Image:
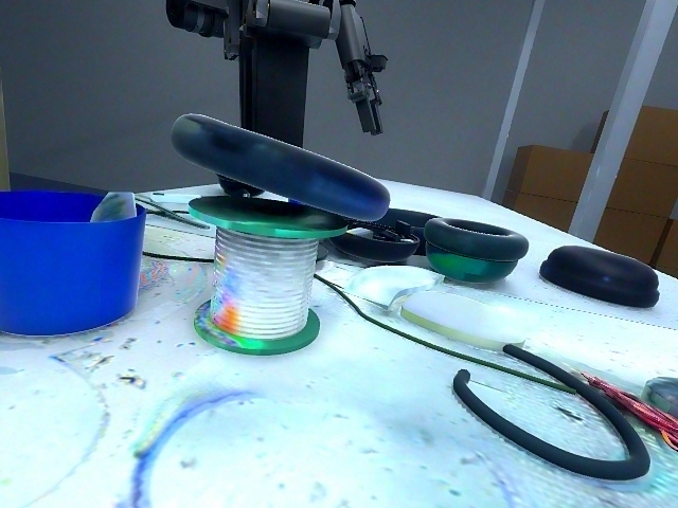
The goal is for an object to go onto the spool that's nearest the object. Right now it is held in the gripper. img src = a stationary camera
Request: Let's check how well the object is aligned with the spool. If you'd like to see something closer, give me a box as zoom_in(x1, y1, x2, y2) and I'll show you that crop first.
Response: zoom_in(110, 80, 430, 400)
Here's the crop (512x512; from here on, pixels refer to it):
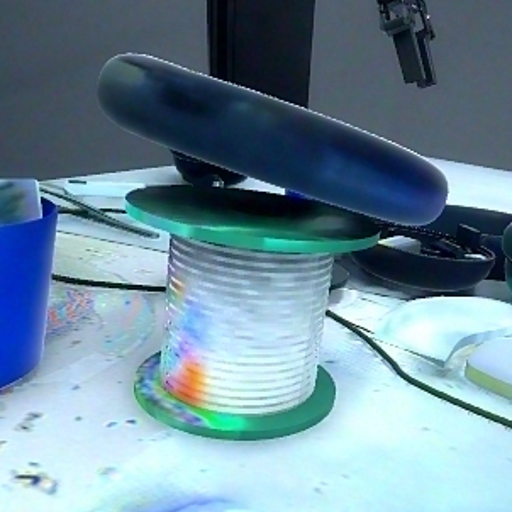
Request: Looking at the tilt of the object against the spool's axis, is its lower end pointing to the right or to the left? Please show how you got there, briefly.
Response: Lower end at [272, 178]
20 mm back along its center line: [293, 112]
If it were straight, that would be at [280, 108]
The difference has a component of 13.1 px to the right
At about 3.54 px/mm, that's 13.1 / 3.54 = 3.7 mm
Its back end leans asin(3.7 / 20) = 11° that way, so its lower end points to the left
Answer: left
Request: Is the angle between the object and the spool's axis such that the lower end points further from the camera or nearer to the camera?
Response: nearer
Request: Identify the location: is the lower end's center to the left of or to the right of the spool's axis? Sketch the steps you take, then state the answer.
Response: Lower end at [272, 178], spool at [258, 209]
Gap along the axis ≈ 9.5 mm
Pushed straight on, it lands at [268, 210]
Its miss has a component of 10.0 px to the right
Scale that way ≈ 3.41 px/mm
Offset = 10.0 / 3.41 = 2.9 mm
Answer: right
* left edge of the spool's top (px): [127, 191]
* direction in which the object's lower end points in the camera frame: [-0.33, 0.93, 0.16]
